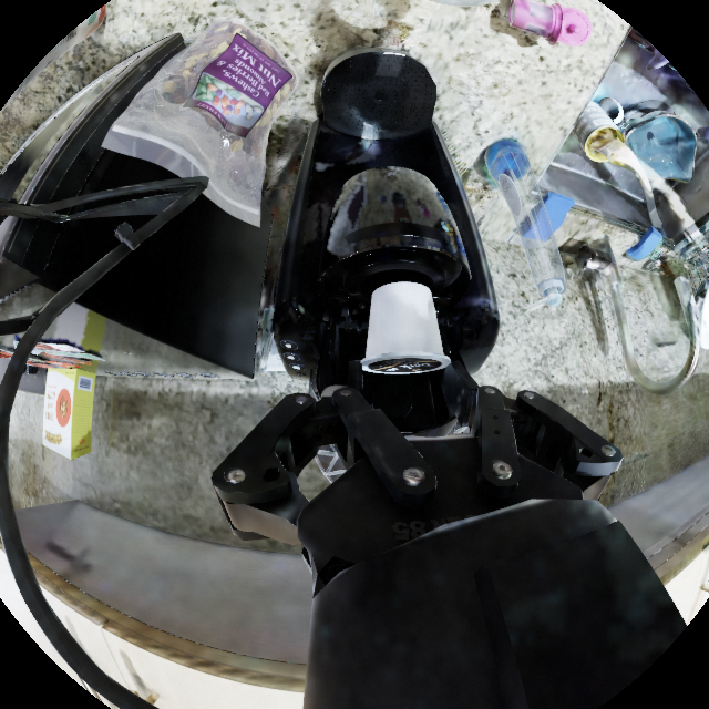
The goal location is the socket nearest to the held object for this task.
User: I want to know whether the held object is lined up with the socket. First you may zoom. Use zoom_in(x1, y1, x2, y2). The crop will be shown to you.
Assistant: zoom_in(270, 190, 460, 380)
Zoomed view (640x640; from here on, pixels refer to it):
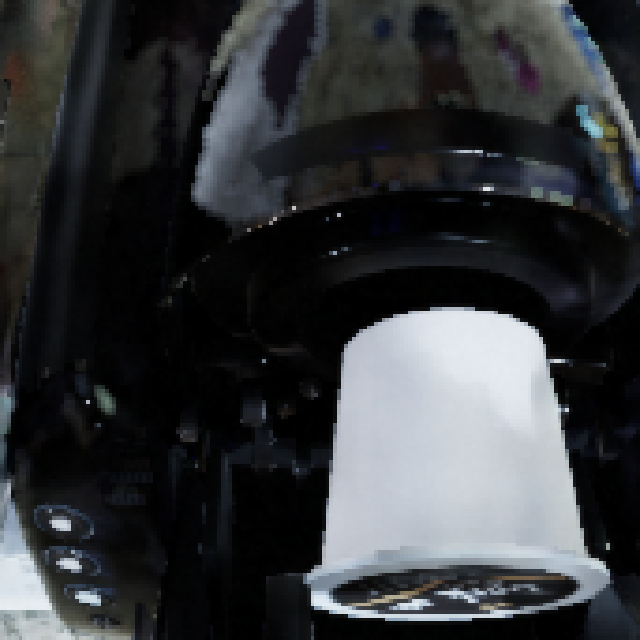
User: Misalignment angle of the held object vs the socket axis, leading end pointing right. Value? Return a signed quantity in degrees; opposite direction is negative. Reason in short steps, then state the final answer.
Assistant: Leading end at (443, 354)
30 mm back along its center line: (452, 517)
If it were straight, that would be at (453, 517)
The difference has a component of 0.9 px left
At about 5.9 px/mm, that's 0.9 / 5.9 = 0.2 mm
Its back end leans asin(0.2 / 30) = 0° that way
So: 0
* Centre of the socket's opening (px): (423, 328)
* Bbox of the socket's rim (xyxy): [296, 265, 551, 377]
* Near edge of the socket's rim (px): (417, 266)
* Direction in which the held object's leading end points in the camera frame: [0.00, -0.97, 0.23]
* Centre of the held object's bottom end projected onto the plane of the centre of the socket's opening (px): (441, 322)
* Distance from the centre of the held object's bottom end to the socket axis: 3.9 mm
